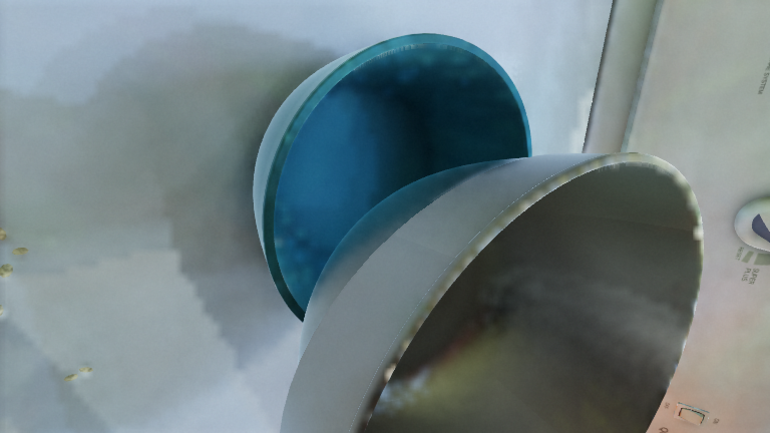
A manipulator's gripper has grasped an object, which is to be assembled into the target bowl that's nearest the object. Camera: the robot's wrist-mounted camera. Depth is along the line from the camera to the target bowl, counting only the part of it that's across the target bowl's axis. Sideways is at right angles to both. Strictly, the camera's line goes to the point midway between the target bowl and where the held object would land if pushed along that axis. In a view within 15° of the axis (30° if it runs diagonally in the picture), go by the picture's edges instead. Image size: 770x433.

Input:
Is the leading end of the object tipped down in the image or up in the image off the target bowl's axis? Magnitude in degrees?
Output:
down, 2 degrees
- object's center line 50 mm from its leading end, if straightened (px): (528, 391)
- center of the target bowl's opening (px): (423, 207)

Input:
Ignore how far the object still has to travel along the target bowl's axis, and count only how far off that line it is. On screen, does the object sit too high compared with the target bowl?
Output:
No

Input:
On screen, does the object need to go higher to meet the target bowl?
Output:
Yes
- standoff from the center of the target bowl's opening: 14.6 mm
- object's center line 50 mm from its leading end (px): (528, 382)
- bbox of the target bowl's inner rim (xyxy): [272, 43, 527, 339]
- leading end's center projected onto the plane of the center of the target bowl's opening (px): (388, 274)

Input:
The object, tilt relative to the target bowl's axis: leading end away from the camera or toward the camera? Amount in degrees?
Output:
away, 2 degrees

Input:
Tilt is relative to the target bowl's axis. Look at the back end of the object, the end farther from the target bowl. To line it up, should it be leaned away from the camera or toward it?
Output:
Away
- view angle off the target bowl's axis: 43 degrees
